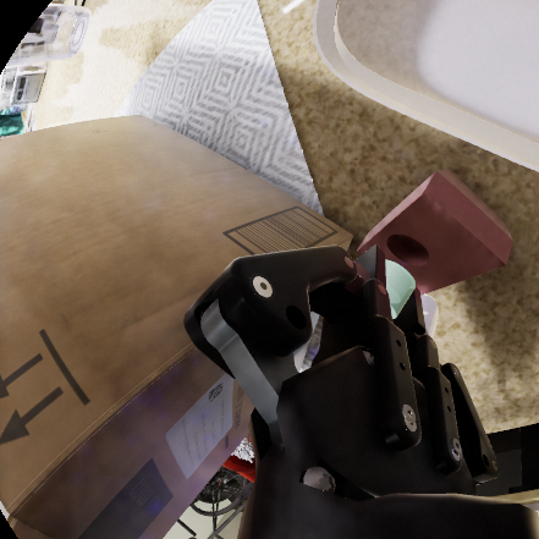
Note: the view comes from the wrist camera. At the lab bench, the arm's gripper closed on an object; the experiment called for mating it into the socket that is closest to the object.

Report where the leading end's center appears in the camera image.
(396,274)

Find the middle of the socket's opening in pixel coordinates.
(407,250)

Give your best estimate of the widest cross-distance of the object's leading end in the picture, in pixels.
46 px

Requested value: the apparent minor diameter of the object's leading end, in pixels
20 px

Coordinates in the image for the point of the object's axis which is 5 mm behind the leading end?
(391,282)

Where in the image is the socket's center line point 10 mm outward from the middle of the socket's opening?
(400,264)

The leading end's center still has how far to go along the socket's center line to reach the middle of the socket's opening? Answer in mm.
17.7 mm

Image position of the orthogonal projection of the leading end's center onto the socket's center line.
(394,275)

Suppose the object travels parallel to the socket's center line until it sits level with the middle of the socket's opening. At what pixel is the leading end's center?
(409,250)

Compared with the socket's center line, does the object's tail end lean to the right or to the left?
Left
